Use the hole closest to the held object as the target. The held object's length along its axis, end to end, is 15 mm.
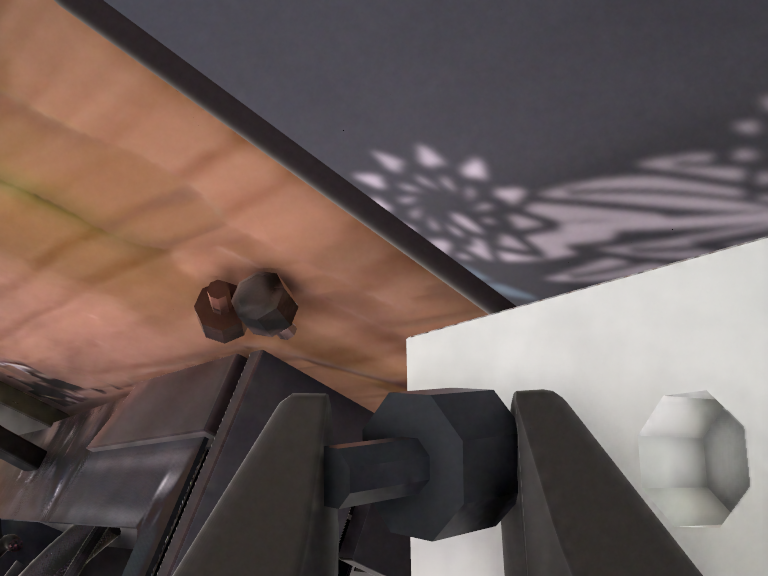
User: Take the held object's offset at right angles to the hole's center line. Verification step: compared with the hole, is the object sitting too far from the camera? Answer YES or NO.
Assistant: YES
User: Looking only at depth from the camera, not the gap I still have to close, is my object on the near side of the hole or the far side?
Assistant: It's on the far side.
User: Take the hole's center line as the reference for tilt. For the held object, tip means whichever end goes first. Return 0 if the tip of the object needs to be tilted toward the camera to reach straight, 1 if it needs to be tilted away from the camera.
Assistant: 0
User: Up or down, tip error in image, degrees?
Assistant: Up 6°
